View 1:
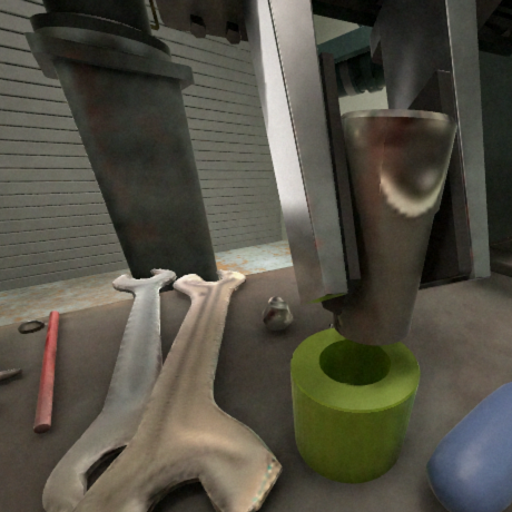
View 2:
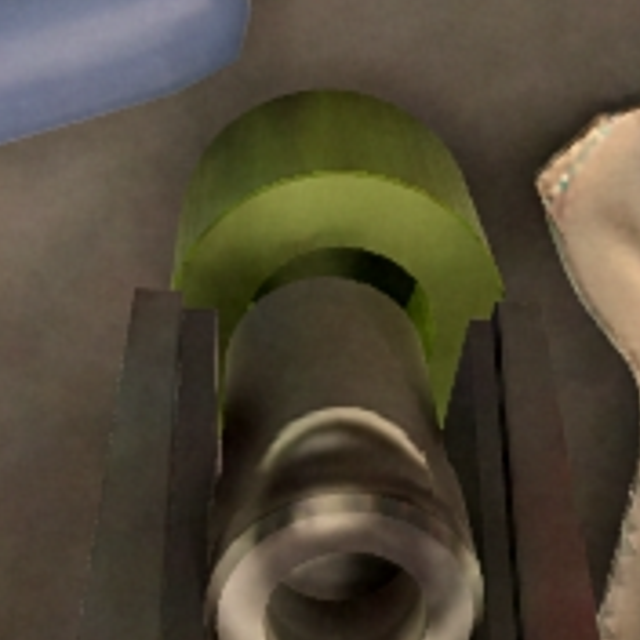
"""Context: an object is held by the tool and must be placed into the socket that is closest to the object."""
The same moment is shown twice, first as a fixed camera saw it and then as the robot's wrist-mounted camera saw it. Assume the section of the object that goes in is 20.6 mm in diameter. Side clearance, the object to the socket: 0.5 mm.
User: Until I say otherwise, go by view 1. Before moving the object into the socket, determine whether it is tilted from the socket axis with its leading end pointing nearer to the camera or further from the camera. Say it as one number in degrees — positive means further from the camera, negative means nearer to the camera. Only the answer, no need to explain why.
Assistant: 1

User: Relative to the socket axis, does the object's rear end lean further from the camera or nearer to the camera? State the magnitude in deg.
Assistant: Nearer, 1°

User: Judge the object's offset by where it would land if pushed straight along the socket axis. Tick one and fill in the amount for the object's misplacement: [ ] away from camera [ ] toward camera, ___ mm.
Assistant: Toward camera, 1.6 mm
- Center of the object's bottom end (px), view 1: [370, 322]
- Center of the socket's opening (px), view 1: [354, 359]
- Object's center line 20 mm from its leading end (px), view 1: [379, 248]
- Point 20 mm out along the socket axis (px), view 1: [360, 300]
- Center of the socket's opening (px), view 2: [339, 336]
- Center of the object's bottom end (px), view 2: [325, 368]
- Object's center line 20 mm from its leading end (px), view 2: [335, 464]
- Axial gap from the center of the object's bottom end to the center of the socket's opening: 14.5 mm
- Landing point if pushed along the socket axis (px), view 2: [320, 310]
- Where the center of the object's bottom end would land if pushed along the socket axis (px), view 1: [366, 364]

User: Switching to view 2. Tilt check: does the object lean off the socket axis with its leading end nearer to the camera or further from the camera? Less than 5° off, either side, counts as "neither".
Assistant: neither

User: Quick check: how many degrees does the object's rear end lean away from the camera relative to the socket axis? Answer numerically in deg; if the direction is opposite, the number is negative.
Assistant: -1
